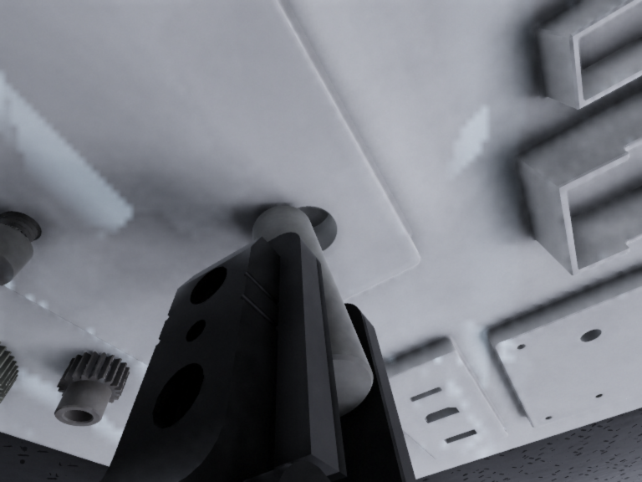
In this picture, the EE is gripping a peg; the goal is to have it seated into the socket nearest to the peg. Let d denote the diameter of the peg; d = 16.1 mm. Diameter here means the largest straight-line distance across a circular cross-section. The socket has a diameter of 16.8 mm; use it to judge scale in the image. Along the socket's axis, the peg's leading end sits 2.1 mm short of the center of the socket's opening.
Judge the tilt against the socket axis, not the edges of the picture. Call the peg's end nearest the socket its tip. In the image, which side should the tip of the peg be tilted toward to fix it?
Right
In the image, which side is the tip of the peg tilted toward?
Left
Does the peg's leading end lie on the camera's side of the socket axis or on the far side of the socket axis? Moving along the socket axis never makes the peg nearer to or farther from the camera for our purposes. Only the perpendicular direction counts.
Camera's side
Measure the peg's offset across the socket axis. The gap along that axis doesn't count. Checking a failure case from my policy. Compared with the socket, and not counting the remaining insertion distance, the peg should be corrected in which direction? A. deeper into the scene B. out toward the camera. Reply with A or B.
A
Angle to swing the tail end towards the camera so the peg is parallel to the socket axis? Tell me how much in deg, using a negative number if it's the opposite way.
-5.2
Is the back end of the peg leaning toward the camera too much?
Yes
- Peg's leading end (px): [282, 231]
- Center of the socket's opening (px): [307, 232]
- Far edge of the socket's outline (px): [308, 255]
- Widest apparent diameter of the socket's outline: 60 px
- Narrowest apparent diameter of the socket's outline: 48 px
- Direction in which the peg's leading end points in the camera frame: [-0.22, -0.52, 0.83]
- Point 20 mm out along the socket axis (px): [313, 281]
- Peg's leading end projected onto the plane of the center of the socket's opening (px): [282, 227]
